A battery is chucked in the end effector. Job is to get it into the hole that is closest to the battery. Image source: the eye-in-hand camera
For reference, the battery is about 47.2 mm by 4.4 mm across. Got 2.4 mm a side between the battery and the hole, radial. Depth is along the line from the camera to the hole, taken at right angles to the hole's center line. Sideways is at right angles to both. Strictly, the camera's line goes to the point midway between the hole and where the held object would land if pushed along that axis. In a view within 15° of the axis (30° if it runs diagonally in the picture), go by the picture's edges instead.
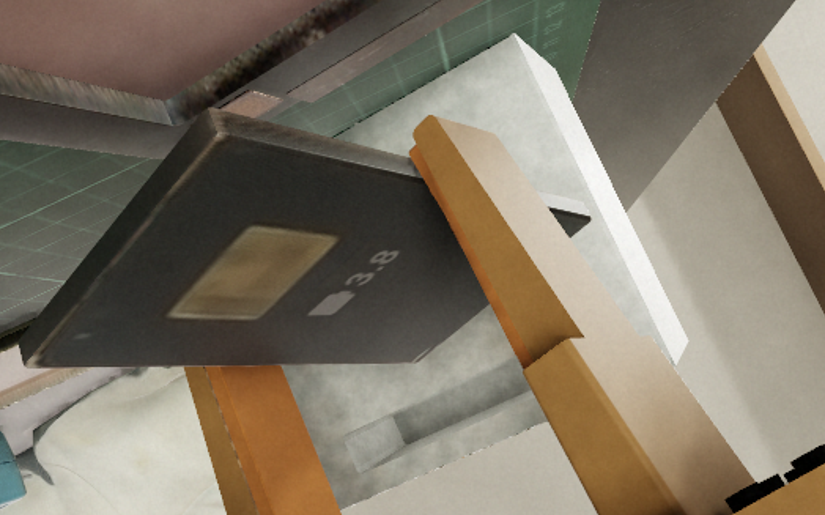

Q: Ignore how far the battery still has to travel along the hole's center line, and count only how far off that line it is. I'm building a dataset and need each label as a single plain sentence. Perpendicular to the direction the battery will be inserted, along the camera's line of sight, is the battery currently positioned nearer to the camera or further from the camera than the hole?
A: It is positioned nearer to the camera.

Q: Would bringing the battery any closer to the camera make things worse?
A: Yes

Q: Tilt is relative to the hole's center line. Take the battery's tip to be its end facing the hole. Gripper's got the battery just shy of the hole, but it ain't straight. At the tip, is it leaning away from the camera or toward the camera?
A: Toward

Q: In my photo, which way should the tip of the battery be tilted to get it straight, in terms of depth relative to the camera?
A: Away from the camera

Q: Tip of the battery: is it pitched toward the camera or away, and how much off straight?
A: Toward, 17°

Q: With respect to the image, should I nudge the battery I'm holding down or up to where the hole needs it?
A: down

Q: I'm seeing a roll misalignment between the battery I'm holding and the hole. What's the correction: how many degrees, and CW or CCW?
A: 9° CW

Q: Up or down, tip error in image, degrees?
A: Down 14°
